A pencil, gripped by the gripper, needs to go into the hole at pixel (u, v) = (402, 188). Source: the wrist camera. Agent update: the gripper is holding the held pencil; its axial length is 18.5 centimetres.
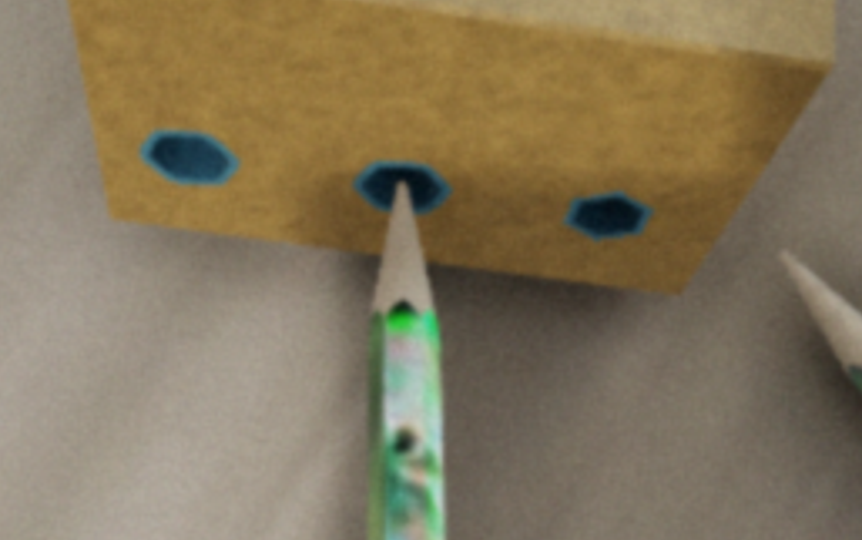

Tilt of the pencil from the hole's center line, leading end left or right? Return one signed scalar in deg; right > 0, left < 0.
-5
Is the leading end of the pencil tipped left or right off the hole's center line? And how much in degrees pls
left, 5°
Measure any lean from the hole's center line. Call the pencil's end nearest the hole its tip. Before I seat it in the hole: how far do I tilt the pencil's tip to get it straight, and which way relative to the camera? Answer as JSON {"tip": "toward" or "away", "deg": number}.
{"tip": "toward", "deg": 9}
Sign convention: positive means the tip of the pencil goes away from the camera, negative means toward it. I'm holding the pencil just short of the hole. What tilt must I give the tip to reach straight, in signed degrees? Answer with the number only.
-9
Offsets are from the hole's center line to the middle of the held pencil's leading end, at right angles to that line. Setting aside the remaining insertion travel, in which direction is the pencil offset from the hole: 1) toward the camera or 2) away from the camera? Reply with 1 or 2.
1
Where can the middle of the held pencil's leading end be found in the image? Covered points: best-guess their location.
[401, 184]
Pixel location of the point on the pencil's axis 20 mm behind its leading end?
[403, 334]
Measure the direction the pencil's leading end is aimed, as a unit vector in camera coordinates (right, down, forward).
[-0.02, -0.92, 0.40]
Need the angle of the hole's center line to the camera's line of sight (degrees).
58°
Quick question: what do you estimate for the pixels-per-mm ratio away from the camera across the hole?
4.6
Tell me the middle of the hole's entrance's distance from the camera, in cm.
16.8 cm
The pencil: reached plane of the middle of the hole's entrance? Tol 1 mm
no
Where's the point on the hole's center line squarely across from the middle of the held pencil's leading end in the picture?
[398, 227]
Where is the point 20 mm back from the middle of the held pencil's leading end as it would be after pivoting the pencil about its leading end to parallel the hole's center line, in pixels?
[386, 348]
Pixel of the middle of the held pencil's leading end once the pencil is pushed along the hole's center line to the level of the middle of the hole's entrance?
[405, 143]
